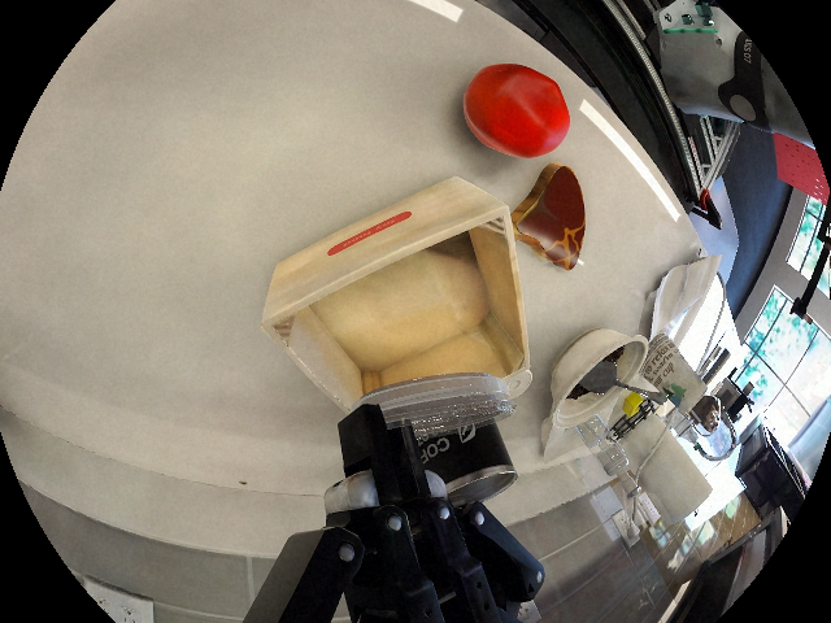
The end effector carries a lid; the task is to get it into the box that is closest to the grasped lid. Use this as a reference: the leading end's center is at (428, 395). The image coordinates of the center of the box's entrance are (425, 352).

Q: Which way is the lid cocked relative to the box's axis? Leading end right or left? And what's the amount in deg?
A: 11 deg right
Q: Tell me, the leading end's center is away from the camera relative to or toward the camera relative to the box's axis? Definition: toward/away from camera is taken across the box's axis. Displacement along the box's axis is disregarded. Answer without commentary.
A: Toward
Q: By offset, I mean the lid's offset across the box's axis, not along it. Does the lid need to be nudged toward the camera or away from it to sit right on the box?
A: Away from it
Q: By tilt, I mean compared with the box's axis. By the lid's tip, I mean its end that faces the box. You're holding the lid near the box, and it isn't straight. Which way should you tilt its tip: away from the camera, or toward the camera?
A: away
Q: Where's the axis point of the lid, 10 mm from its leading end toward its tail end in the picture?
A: (431, 415)
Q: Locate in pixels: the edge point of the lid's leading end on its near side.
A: (411, 379)
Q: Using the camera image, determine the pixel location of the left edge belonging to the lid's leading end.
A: (361, 406)
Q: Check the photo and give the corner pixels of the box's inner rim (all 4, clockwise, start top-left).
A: (270, 324), (501, 215), (525, 367), (376, 435)
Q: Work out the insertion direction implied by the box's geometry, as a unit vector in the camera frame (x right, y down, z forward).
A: [-0.26, -0.57, 0.78]
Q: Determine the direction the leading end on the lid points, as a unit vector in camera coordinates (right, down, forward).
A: [-0.15, -0.86, 0.48]
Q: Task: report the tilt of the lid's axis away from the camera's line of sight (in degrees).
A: 78
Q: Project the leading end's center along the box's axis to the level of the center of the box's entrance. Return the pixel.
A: (411, 349)
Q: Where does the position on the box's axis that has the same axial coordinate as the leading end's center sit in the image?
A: (444, 397)
